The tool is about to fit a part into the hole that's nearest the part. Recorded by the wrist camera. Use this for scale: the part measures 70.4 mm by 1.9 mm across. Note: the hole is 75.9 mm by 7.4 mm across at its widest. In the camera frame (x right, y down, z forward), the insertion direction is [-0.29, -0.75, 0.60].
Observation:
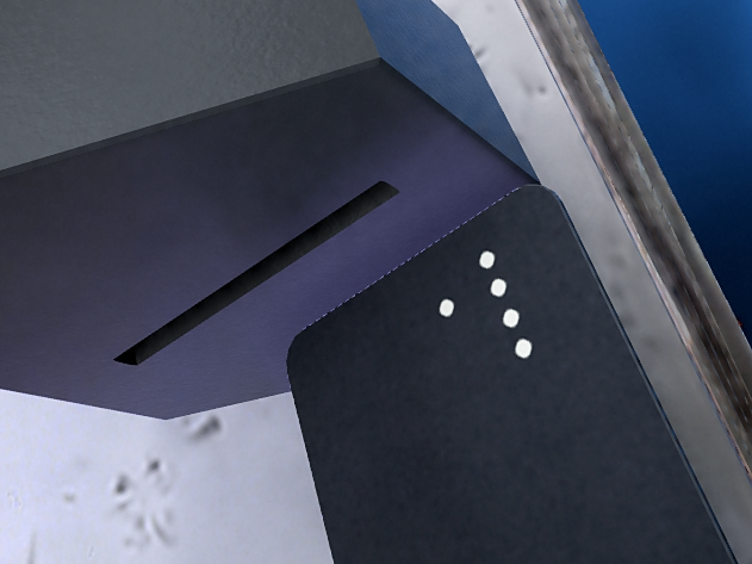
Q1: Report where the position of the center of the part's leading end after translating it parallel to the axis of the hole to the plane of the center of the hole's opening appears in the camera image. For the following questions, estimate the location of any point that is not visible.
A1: (385, 216)

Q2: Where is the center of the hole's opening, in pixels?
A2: (250, 279)

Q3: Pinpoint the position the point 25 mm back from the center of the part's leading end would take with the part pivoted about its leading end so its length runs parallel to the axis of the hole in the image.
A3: (448, 377)

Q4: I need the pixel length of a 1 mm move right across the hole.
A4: 4.8

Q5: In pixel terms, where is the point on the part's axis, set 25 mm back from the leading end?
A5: (444, 379)

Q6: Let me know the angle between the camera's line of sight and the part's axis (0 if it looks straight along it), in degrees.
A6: 64°

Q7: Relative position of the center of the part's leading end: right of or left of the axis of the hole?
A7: right

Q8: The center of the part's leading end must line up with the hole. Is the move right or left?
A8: left

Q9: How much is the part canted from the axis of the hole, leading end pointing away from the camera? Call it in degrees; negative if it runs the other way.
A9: -1

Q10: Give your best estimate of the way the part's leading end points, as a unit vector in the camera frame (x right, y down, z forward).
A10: [-0.27, -0.76, 0.59]

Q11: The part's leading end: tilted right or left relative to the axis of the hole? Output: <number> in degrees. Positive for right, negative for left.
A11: 2

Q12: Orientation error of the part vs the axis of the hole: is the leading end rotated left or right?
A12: right

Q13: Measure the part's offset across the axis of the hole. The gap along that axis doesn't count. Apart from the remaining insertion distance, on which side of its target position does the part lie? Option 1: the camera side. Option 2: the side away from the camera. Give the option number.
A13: 1
